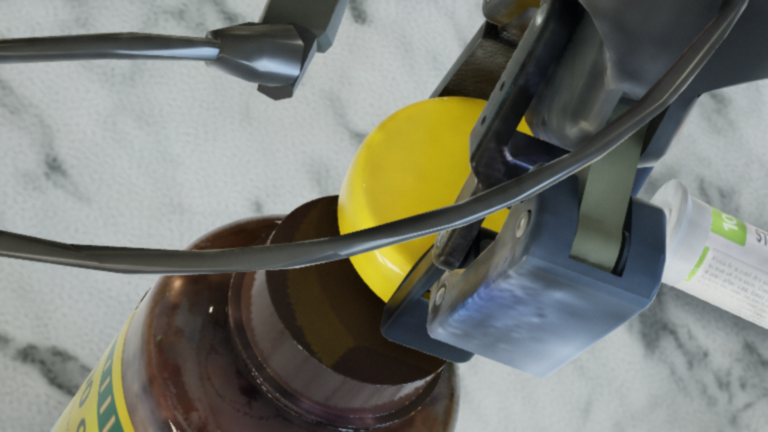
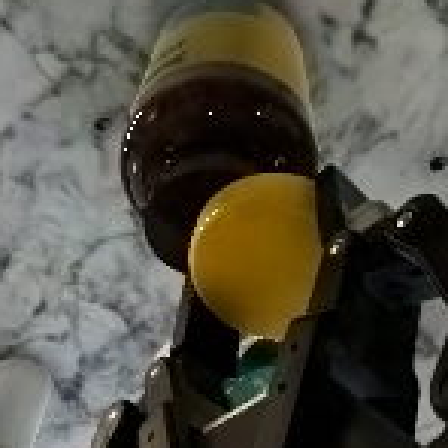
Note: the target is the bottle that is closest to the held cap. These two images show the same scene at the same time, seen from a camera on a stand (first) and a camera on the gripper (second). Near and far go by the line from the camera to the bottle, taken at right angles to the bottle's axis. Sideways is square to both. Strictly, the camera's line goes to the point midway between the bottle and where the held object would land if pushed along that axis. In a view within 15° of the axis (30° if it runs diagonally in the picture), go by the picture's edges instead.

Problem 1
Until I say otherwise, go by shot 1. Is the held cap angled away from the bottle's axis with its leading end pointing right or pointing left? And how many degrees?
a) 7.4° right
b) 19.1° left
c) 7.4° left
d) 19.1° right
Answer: a

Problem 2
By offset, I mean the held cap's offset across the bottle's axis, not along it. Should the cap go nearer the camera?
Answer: Yes

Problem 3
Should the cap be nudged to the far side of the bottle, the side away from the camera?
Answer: No
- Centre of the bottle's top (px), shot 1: (367, 288)
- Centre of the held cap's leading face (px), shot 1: (458, 228)
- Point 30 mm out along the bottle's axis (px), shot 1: (420, 222)
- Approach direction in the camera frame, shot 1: [-0.39, 0.49, 0.78]
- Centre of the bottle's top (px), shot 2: (214, 229)
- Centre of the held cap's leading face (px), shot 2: (278, 248)
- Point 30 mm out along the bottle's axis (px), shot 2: (209, 288)
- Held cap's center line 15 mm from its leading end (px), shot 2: (274, 275)
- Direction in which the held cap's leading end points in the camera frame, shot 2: [0.12, -0.48, 0.87]
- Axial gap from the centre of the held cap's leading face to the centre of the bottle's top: 12.0 mm
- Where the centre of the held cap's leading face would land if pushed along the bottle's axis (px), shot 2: (277, 227)
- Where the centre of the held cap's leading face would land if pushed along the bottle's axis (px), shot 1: (436, 253)
